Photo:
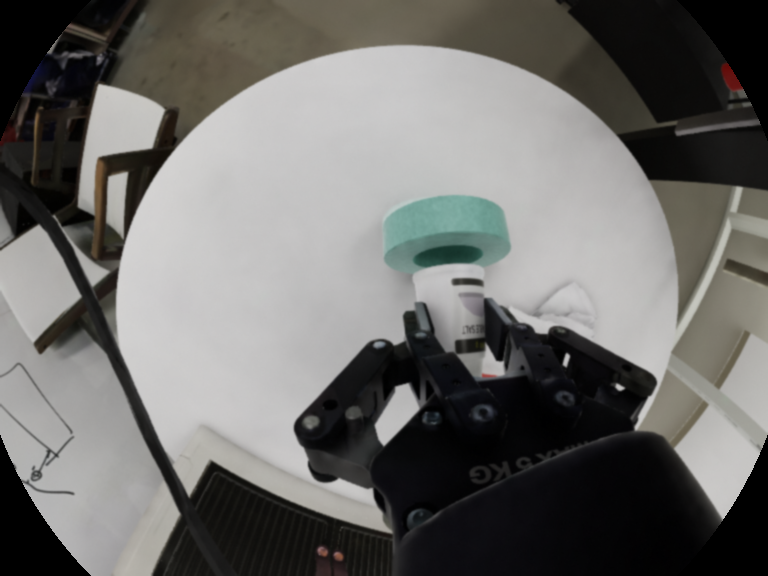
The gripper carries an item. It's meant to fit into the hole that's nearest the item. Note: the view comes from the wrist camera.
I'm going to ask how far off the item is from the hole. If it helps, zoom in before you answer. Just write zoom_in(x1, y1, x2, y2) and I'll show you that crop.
zoom_in(330, 180, 530, 380)
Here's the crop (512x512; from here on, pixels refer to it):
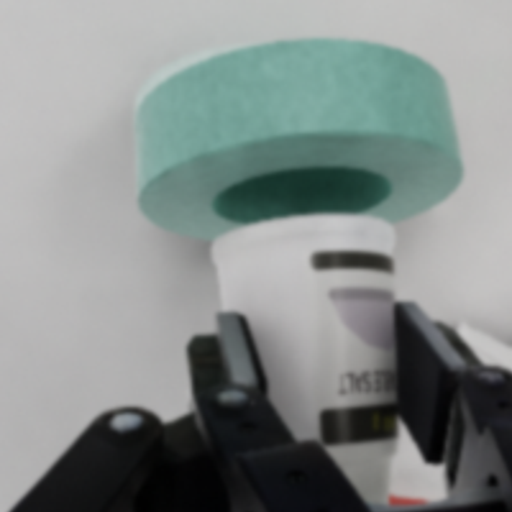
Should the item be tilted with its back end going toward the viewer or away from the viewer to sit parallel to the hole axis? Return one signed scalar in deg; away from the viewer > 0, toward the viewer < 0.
-2.4
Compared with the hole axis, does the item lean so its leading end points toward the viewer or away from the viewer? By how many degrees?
2.4 deg toward
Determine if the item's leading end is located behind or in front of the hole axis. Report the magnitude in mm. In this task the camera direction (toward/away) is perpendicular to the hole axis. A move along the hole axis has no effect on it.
2 mm in front
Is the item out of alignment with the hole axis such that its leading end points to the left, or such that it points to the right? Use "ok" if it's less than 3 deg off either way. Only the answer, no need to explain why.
ok
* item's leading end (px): (302, 236)
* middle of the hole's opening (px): (302, 199)
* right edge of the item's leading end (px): (393, 228)
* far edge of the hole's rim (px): (304, 224)
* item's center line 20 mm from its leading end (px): (309, 319)
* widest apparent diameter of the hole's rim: 181 px
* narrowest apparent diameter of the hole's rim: 56 px
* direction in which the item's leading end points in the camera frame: [-0.04, -0.98, 0.18]
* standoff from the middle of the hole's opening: 10 mm
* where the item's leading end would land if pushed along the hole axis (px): (298, 197)
